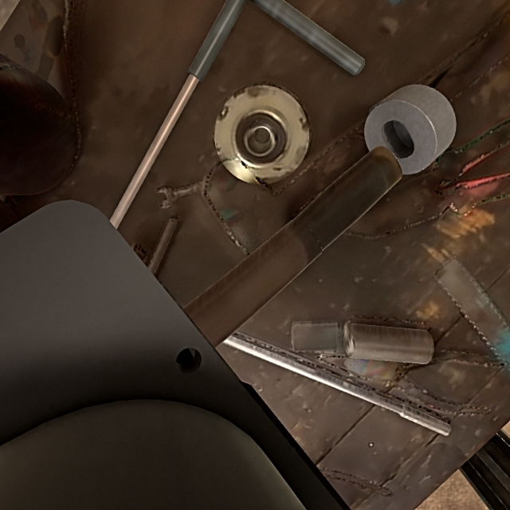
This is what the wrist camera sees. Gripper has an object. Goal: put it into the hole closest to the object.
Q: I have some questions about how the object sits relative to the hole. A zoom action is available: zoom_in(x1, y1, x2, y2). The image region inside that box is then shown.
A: zoom_in(270, 70, 450, 250)
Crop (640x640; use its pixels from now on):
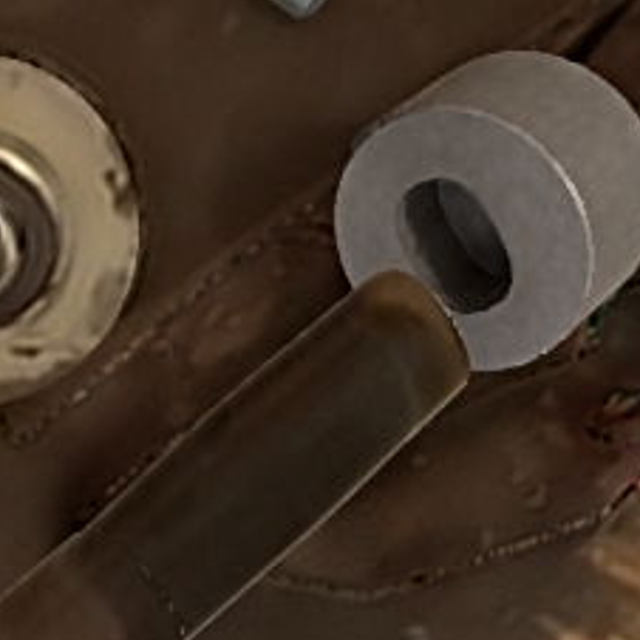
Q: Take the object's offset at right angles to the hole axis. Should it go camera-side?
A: No.
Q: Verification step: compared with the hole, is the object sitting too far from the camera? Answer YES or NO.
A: NO
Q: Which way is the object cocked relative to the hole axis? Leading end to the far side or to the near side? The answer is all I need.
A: Near side
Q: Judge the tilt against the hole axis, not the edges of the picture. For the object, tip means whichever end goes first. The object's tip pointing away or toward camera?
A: toward
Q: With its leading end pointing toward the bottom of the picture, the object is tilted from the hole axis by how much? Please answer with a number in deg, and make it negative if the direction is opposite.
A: 0
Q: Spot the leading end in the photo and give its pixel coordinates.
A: [427, 322]
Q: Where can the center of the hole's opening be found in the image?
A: [452, 248]
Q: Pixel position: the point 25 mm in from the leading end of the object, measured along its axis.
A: [317, 417]
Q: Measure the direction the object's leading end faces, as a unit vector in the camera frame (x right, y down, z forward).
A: [0.74, -0.63, 0.26]
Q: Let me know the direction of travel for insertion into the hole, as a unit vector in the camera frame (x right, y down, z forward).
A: [0.72, -0.60, 0.34]
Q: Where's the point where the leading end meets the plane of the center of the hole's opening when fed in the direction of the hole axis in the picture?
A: [486, 271]
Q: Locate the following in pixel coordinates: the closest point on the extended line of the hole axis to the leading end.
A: [392, 298]
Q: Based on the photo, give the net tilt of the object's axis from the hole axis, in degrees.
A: 5
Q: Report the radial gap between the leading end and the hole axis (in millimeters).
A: 6.4
